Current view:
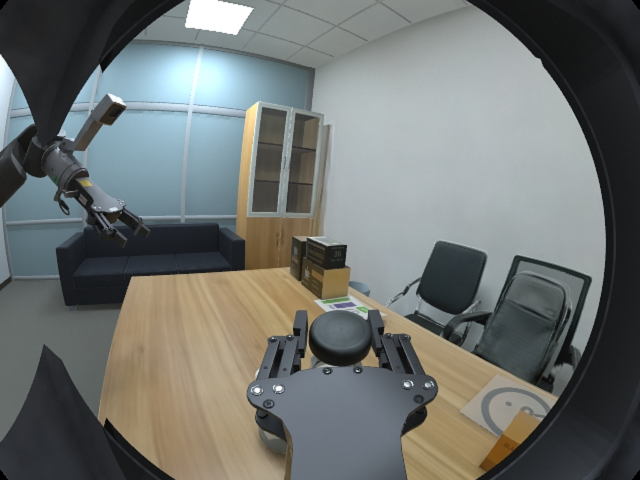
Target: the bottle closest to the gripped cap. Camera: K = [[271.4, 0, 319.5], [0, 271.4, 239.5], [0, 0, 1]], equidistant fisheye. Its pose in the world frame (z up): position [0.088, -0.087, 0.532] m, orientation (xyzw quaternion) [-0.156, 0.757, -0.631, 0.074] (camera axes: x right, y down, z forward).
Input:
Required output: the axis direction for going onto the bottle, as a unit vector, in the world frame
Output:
[0.00, 0.00, -1.00]
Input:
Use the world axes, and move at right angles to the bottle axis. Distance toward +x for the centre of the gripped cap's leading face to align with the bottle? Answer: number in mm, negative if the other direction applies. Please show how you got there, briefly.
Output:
Move to the right ≈ -0.3 mm, along [-0.98, -0.20, 0.00]
Move away from the viewer ≈ -0.5 mm, along [0.20, -0.98, 0.00]
x: -0.3 × -0.98 + -0.5 × 0.2 = 0.2 mm
Final answer: +0.2
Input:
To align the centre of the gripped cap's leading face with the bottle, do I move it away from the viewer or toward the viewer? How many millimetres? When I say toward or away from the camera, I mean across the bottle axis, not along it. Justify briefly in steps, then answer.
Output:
Lower end at [339, 342], bottle at [336, 361]
Gap along the axis ≈ 16.2 mm
Pushed straight on, it lands at [337, 361]
Its miss has a component of 0.4 px away from the viewer
Scale that way ≈ 0.83 px/mm
Offset = 0.4 / 0.83 = 0.5 mm
Final answer: Toward, 0.5 mm
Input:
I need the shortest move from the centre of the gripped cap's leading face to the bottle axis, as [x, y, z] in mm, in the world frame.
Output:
[0.2, 0.6, 0.0]
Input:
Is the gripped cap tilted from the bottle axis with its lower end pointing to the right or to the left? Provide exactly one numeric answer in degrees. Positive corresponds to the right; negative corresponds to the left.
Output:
+1
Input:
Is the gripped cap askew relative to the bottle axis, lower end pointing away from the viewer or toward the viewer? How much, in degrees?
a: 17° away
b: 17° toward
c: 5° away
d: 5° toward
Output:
a
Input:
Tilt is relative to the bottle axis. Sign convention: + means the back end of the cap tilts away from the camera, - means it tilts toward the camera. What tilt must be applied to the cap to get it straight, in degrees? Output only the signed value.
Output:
+17
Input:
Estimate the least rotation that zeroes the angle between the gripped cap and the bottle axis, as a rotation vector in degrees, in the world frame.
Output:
[17, 2, 0]
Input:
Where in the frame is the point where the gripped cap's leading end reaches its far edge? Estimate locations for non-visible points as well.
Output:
[342, 320]
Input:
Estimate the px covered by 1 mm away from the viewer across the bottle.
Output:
0.8
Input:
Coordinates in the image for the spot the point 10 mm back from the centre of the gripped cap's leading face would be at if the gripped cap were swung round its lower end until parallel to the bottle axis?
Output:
[341, 329]
